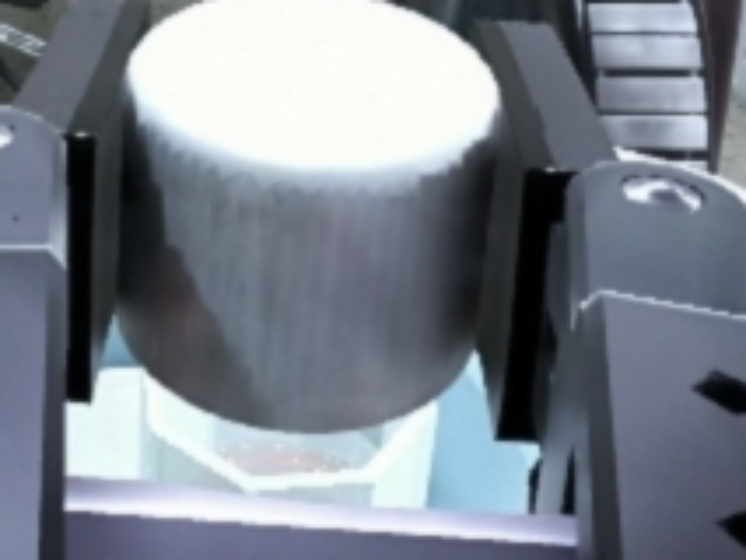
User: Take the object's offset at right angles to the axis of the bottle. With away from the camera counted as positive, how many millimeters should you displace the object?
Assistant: -2.6 mm
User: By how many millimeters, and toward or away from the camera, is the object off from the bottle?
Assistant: 2.6 mm away from the camera.
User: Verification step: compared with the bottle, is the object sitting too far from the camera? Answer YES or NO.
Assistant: YES
